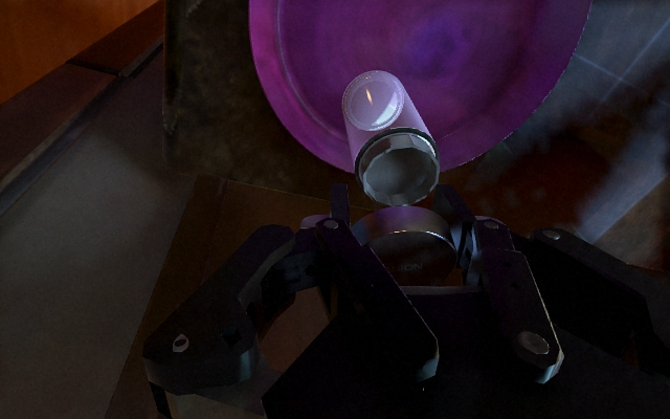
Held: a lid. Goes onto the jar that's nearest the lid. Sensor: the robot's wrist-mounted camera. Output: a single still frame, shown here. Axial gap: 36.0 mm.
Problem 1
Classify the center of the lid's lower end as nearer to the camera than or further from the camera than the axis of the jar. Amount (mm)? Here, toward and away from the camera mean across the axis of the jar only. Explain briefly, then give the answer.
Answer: Leading end at (396, 242), jar at (401, 178)
Gap along the axis ≈ 36.0 mm
Pushed straight on, it lands at (382, 189)
Its miss has a component of 4.6 px further from the camera
Scale that way ≈ 1.61 px/mm
Offset = 4.6 / 1.61 = 2.9 mm
=> 2.9 mm further

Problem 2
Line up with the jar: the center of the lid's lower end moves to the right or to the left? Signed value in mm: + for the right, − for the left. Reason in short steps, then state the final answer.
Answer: Leading end at (396, 242), jar at (401, 178)
Gap along the axis ≈ 36.0 mm
Pushed straight on, it lands at (382, 189)
Its miss has a component of 22.0 px to the left
Scale that way ≈ 2.08 px/mm
Offset = 22.0 / 2.08 = 10.6 mm
=> +10.6

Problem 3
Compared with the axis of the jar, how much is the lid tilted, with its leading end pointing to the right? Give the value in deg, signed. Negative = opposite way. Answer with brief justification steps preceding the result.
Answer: Leading end at (396, 242)
10 mm back along its center line: (400, 262)
If it were straight, that would be at (401, 260)
The difference has a component of 1.9 px to the left
At about 2.56 px/mm, that's 1.9 / 2.56 = 0.7 mm
Its back end leans asin(0.7 / 10) = 4° that way, so its leading end points to the right
=> +4

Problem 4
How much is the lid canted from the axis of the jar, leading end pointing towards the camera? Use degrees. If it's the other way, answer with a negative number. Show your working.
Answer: Leading end at (396, 242)
10 mm back along its center line: (400, 262)
If it were straight, that would be at (401, 260)
The difference has a component of 1.0 px further from the camera
At about 1.64 px/mm, that's 1.0 / 1.64 = 0.6 mm
Its back end leans asin(0.6 / 10) = 3° that way, so its leading end points nearer to the camera
=> +3
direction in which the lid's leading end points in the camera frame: [-0.02, -0.71, 0.70]
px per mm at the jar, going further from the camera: 1.6
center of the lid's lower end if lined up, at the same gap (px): (420, 230)
